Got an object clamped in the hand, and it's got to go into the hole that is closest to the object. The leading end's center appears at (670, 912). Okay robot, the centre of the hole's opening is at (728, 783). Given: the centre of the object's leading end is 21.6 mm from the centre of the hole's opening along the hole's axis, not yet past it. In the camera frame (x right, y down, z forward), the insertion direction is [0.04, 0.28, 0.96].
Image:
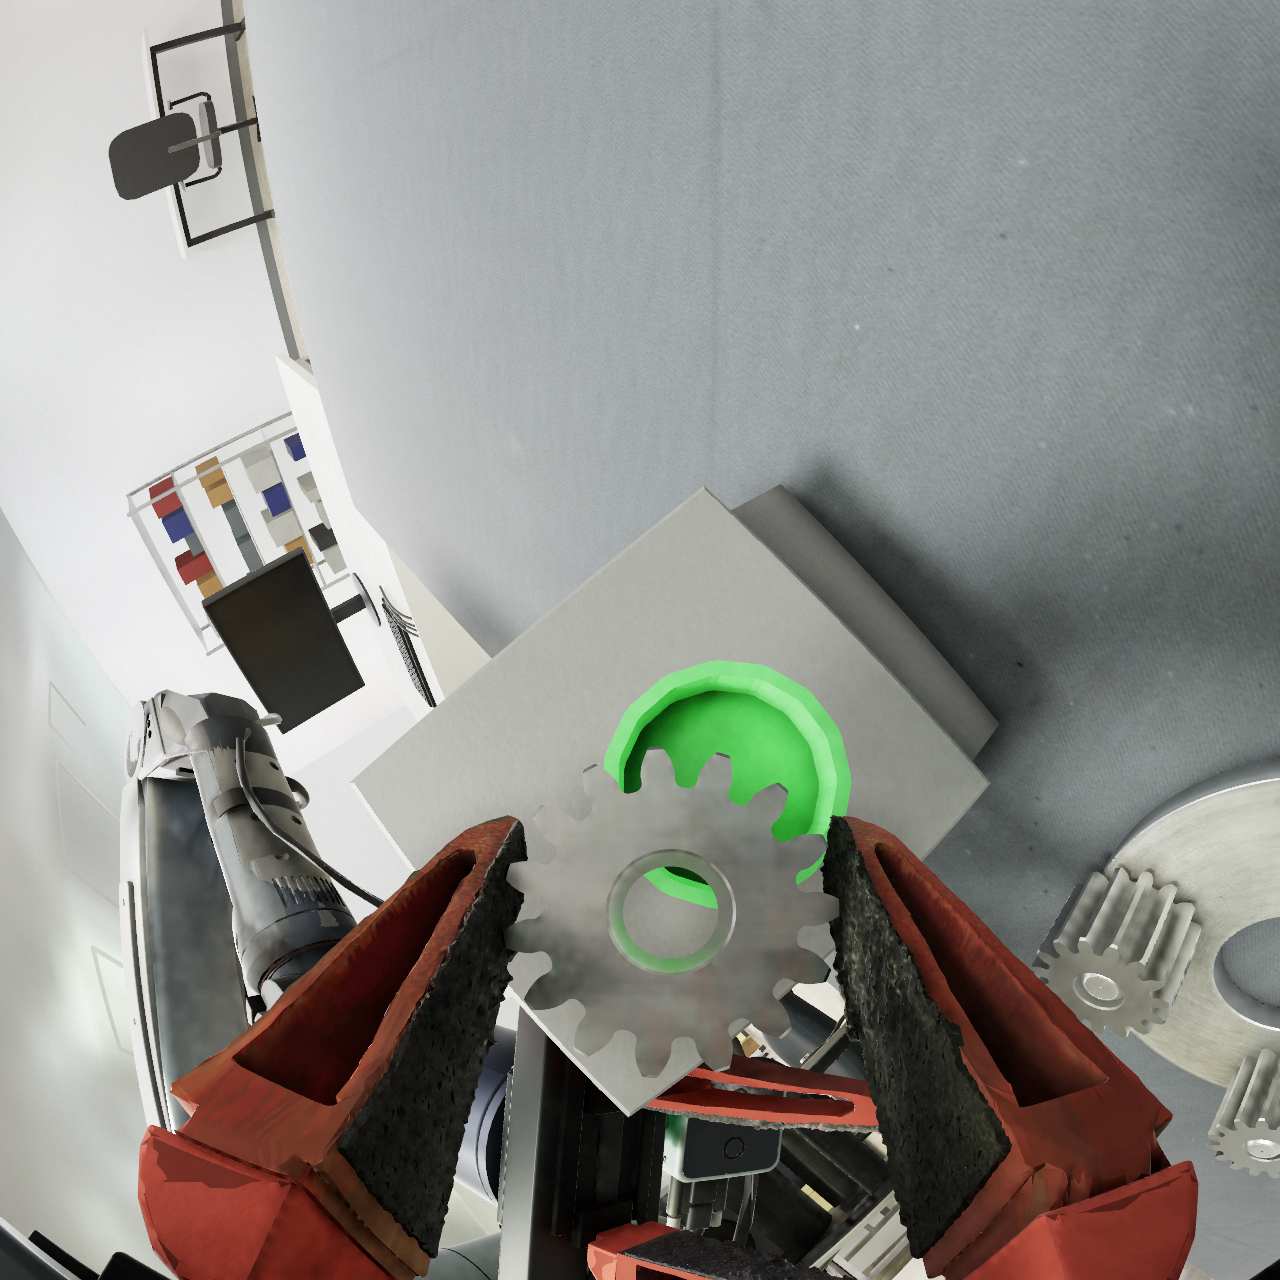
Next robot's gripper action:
Tilt the object's back end 8.2° toward the bottom of the picture, pivoting on its leading end. Move the object 11.6 mm right and 22.2 mm toward the top of the picture. Then slide it straight in.
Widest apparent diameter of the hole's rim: 218 px
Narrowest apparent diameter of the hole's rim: 216 px
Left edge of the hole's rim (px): (617, 784)
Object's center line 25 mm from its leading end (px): (670, 912)
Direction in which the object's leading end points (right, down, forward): [0.05, 0.41, 0.91]
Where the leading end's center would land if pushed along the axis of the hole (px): (669, 897)
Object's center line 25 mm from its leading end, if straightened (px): (672, 940)
